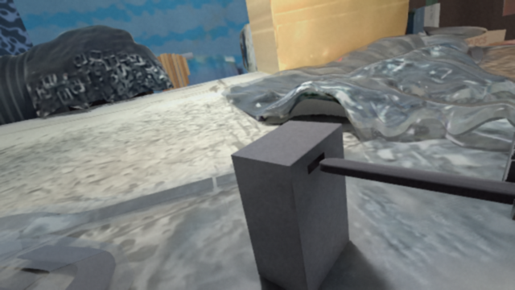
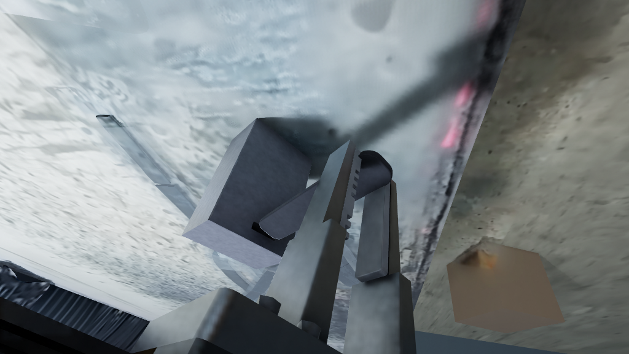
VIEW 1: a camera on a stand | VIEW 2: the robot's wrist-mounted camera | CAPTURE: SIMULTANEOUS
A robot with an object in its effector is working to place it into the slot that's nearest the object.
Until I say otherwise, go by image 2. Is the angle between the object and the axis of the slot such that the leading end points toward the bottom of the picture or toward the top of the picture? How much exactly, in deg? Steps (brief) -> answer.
Leading end at (267, 230)
50 mm back along its center line: (321, 199)
If it were straight, that would be at (327, 207)
The difference has a component of 9.1 px toward the top of the picture
At about 2.09 px/mm, that's 9.1 / 2.09 = 4.4 mm
Its back end leans asin(4.4 / 50) = 5° that way, so its leading end points toward the bottom of the picture
So: Down, 5°
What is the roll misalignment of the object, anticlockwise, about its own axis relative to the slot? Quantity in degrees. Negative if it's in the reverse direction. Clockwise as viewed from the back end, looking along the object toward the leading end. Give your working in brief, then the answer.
Across its leading end, its midline runs from (259, 224) to (275, 237)
Matched to the slot, that would run from (258, 226) to (276, 235)
So it's rolled about 14° clockwise
So: -14
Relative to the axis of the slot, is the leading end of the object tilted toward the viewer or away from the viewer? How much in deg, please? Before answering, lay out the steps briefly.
If it were straight, the object would be seen about 37° from end-on
It's seen about 36° from end-on
Its back end leans 37 - 36 = 1° toward the viewer, so its leading end points away from the viewer
So: Away, 1°
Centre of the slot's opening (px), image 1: (316, 162)
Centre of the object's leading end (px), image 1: (322, 163)
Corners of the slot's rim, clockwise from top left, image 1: (307, 166), (324, 151), (324, 159), (308, 175)
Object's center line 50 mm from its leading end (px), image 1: (439, 182)
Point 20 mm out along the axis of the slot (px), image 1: (354, 169)
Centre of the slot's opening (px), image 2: (264, 231)
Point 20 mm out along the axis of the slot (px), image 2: (284, 223)
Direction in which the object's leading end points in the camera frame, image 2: [-0.64, 0.43, 0.64]
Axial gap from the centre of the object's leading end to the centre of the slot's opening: 3.3 mm
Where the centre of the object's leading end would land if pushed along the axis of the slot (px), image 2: (264, 231)
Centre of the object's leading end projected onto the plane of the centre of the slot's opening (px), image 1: (316, 162)
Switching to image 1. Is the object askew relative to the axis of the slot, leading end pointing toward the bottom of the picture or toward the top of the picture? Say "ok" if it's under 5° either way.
ok
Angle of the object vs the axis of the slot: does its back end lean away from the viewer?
Yes
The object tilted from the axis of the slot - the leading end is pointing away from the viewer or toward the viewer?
Toward
